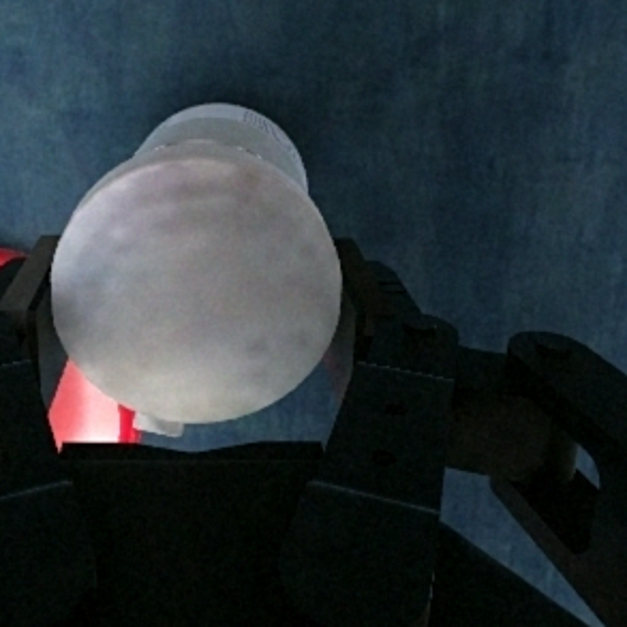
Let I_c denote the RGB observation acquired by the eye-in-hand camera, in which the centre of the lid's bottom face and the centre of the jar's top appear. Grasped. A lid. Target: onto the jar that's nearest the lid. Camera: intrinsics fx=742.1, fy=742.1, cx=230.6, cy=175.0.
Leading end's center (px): [197, 275]
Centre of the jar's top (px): [202, 243]
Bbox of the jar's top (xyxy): [95, 138, 311, 340]
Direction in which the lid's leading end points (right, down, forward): [-0.03, -0.29, 0.96]
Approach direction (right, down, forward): [0.08, -0.28, 0.96]
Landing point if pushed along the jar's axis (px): [211, 228]
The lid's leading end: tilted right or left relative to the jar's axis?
Left
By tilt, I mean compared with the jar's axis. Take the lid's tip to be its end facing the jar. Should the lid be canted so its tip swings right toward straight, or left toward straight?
Right
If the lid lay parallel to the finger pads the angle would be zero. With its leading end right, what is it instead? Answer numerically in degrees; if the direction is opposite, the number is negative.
0
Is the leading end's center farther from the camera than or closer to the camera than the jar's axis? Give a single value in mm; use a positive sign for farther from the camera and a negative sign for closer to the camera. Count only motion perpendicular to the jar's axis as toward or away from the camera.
-4
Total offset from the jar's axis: 4 mm
